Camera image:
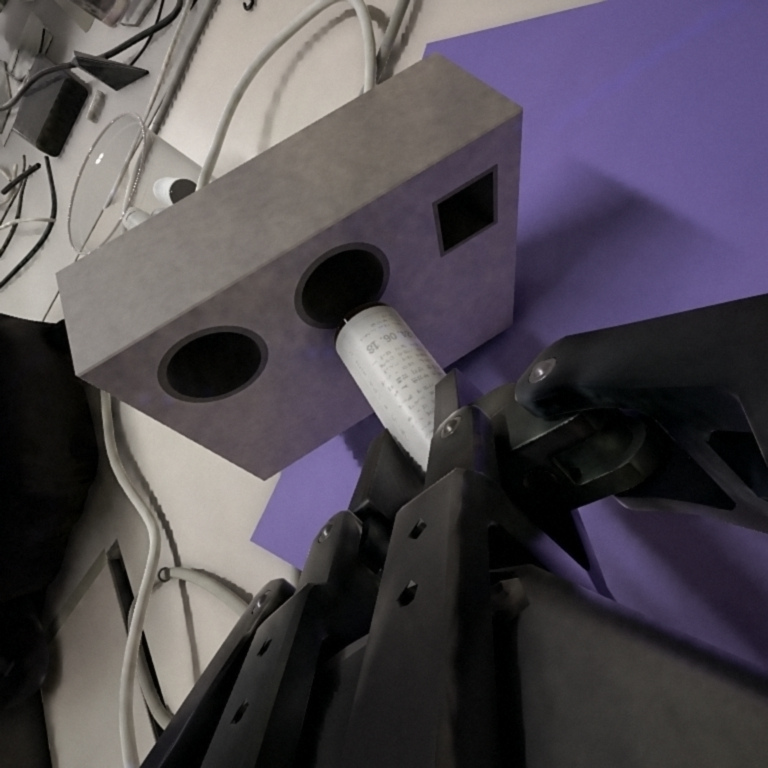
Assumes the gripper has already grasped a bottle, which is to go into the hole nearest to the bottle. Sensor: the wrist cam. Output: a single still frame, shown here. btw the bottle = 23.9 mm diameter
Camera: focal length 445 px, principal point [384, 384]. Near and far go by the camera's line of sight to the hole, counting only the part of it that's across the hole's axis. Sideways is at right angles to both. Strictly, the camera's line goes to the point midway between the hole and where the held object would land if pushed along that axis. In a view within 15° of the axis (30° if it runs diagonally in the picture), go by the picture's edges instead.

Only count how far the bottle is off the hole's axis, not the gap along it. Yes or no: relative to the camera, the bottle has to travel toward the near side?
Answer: Yes
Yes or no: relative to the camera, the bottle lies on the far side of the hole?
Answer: Yes
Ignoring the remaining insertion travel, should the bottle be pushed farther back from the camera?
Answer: No.
